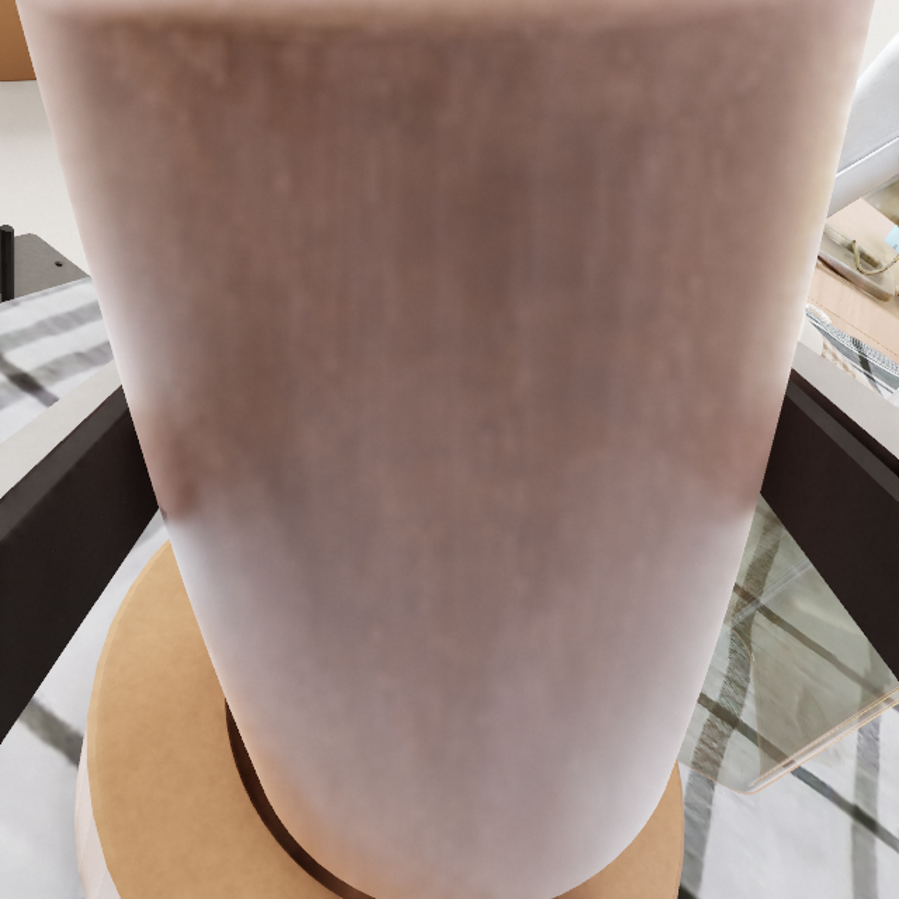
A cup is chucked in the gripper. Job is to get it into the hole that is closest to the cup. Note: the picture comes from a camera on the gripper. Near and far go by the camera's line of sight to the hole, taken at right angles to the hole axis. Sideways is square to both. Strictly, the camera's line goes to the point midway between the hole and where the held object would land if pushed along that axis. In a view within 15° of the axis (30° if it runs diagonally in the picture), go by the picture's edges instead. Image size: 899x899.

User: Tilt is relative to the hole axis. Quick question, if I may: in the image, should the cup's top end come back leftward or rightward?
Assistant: It should come back 20° rightward.
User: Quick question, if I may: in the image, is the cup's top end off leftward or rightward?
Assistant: It is off 20° leftward.
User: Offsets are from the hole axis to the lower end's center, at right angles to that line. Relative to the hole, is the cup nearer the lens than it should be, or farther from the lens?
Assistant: Nearer
